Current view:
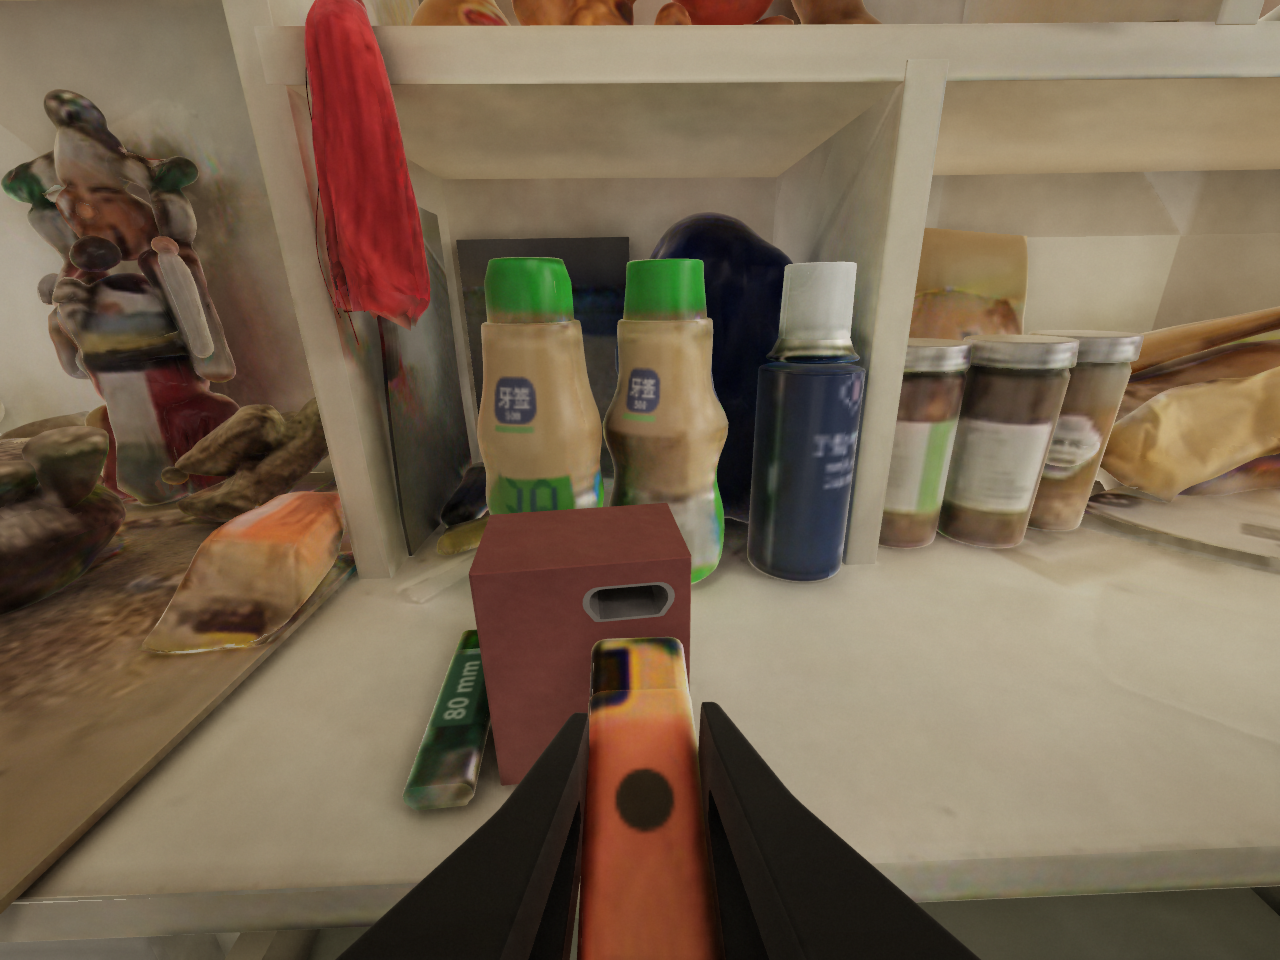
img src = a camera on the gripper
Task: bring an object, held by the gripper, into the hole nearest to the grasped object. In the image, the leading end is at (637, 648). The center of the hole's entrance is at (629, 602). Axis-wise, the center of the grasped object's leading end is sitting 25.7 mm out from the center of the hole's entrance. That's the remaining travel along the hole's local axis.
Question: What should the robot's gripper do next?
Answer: Tilt the object's tail end 7° right and 14° to the near side, pivoting on its leading end. Shift the object 3.6 mm to the far side. Then slide it straight in.

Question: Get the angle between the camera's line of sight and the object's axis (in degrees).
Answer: 52

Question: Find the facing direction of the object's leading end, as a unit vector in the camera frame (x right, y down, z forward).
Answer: [-0.04, -0.56, 0.83]

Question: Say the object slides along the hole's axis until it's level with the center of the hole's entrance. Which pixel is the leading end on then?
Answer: (626, 591)
